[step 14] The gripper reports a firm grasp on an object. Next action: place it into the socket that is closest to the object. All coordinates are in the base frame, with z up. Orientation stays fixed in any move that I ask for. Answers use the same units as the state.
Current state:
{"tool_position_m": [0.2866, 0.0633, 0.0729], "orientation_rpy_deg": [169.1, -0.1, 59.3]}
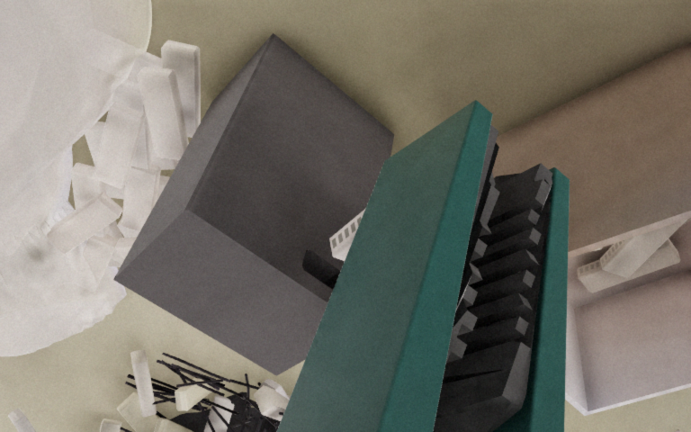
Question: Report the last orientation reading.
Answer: [169.1, -0.1, 59.3]

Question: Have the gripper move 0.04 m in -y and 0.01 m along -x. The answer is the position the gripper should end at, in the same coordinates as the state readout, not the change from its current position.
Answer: [0.2766, 0.0233, 0.0729]
